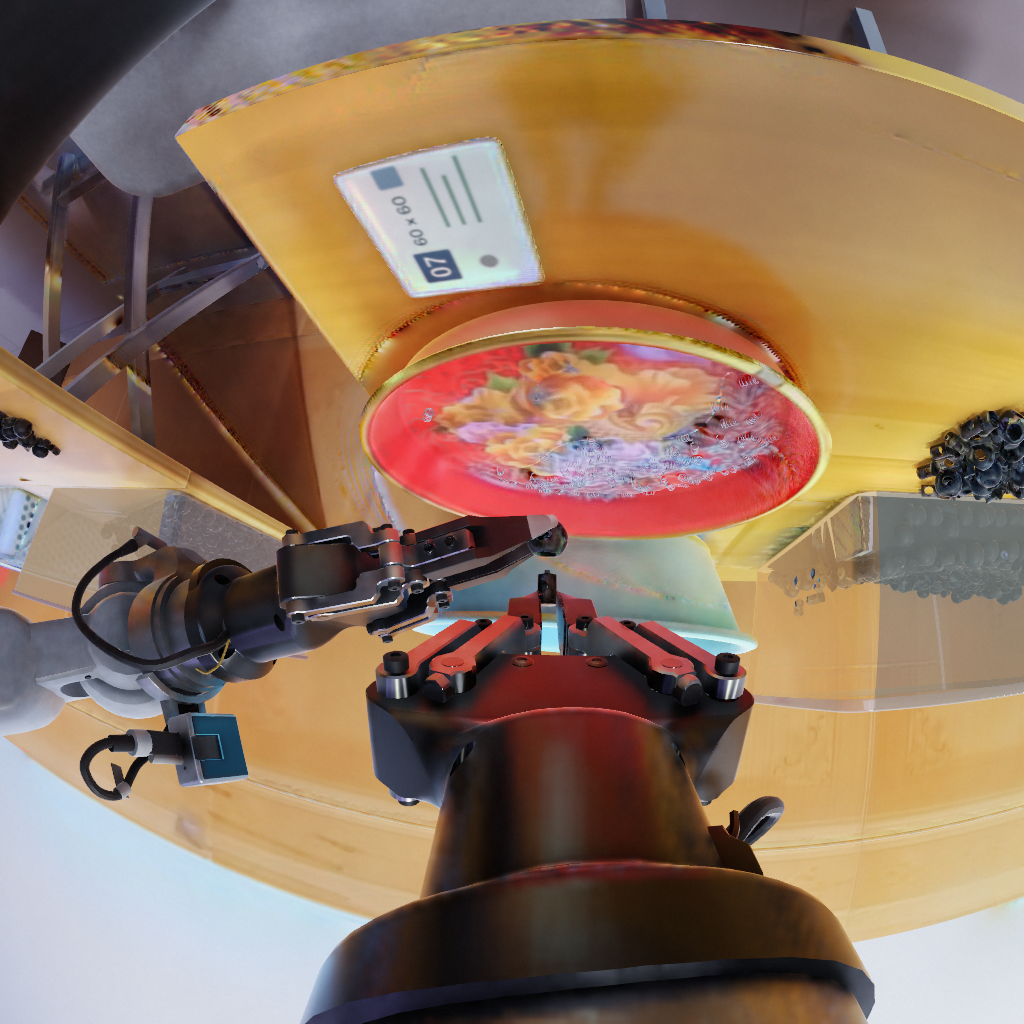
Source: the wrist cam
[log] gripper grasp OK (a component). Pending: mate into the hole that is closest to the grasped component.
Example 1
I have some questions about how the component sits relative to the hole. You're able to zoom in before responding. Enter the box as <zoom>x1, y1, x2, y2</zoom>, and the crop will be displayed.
<zoom>490, 500, 590, 600</zoom>
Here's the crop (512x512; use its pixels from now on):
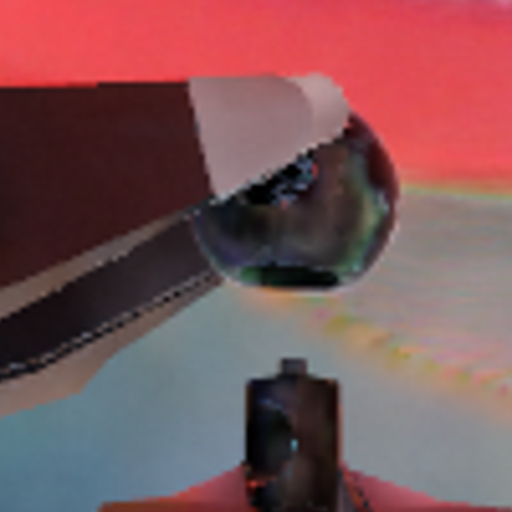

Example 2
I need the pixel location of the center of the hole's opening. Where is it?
[288, 277]

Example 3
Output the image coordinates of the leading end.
[293, 360]

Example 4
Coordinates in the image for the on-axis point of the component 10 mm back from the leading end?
[292, 475]

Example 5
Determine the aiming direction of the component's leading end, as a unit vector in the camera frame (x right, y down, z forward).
[0.02, -0.95, 0.31]

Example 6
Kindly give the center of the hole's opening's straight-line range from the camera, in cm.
23.1 cm

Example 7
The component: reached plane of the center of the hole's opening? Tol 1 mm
No

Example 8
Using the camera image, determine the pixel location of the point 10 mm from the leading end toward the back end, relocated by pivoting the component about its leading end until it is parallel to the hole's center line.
[284, 475]

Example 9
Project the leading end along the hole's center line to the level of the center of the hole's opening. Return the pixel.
[298, 289]

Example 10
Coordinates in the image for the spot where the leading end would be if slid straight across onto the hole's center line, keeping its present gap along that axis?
[282, 350]

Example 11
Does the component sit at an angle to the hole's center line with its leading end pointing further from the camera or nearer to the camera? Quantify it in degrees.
0°

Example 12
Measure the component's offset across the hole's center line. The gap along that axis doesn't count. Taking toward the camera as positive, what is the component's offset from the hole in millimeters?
-4.1 mm

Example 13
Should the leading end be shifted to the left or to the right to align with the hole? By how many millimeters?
1.0 mm left

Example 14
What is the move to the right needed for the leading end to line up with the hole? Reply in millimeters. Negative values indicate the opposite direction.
-1.0

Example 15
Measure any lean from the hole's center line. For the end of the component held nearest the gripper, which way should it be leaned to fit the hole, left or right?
left
